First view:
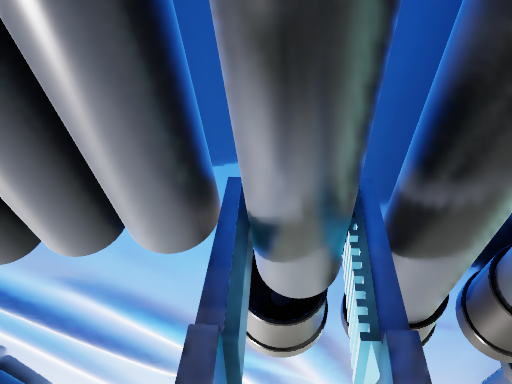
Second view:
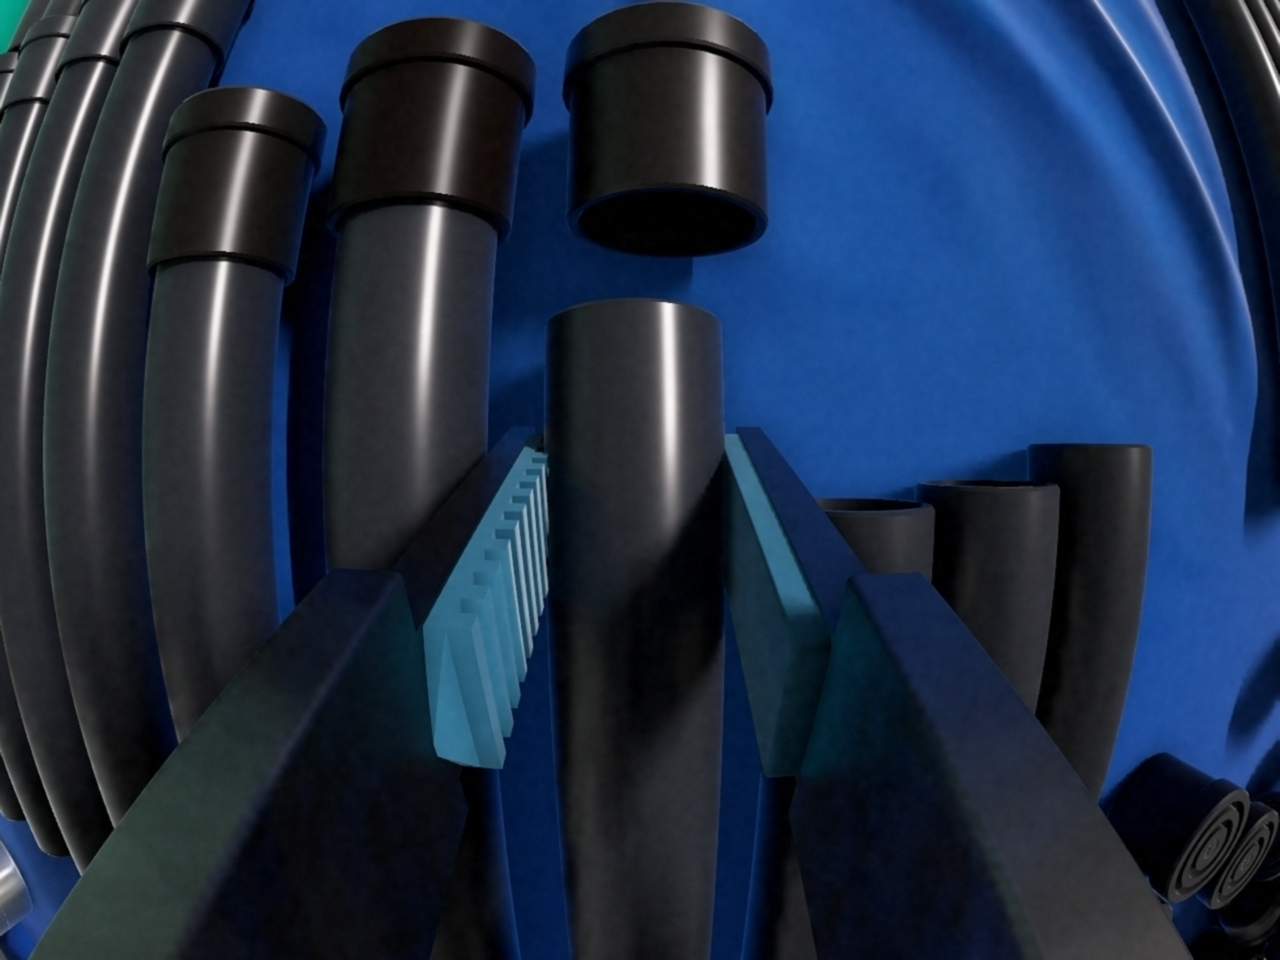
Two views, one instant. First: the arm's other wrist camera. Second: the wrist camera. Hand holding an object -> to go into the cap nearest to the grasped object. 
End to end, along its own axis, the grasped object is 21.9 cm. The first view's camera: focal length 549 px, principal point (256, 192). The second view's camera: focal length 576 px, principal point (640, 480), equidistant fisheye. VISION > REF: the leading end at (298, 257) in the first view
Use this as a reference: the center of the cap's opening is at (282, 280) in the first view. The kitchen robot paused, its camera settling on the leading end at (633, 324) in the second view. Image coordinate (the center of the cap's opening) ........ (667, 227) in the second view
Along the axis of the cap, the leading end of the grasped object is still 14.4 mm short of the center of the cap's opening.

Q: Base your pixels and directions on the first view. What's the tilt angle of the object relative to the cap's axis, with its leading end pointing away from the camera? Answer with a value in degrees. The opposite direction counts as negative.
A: 4

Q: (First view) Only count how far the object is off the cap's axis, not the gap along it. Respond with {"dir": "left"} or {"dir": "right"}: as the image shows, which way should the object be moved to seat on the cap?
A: {"dir": "left"}

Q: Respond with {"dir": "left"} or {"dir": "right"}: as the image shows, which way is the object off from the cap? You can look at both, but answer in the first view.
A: {"dir": "right"}

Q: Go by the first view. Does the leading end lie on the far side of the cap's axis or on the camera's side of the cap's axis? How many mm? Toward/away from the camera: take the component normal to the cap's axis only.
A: Far side, 1.9 mm
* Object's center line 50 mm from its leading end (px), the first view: (300, 177)
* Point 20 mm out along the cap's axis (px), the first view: (283, 254)
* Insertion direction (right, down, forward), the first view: [0.03, 0.51, 0.86]
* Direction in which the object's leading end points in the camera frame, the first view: [0.06, 0.45, 0.89]
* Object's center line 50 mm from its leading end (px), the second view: (636, 674)
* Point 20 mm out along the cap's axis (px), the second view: (665, 361)
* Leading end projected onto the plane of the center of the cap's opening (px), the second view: (635, 231)
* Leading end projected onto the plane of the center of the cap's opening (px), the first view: (296, 276)
